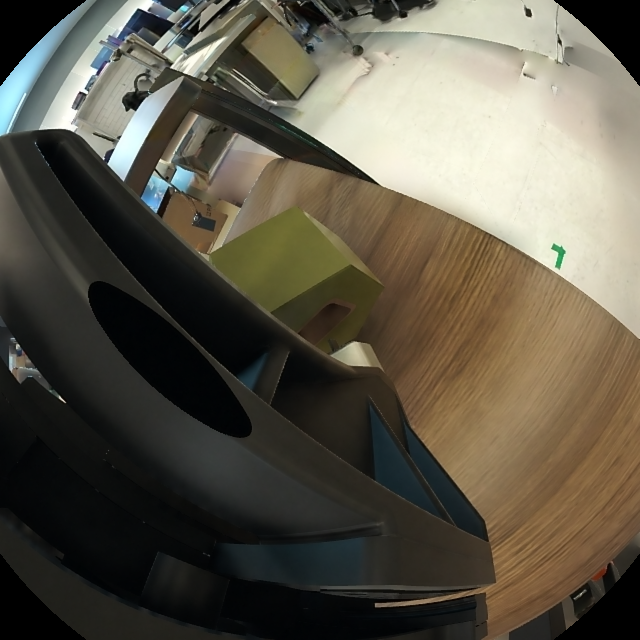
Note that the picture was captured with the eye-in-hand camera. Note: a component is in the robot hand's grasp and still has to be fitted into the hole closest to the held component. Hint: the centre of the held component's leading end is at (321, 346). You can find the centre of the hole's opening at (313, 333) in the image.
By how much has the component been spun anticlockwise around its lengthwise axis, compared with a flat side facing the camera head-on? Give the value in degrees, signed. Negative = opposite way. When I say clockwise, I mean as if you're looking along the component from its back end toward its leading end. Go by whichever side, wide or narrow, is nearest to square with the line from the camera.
28
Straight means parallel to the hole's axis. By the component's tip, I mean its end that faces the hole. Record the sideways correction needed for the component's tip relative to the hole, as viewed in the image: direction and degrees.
Left, 9°
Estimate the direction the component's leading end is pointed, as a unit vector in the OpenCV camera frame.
[-0.40, -0.82, 0.41]
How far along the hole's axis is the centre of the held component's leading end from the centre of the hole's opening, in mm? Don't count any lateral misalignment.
7.7 mm
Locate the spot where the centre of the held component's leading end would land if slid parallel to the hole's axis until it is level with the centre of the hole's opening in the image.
(312, 334)
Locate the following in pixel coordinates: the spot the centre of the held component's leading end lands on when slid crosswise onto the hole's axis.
(322, 346)
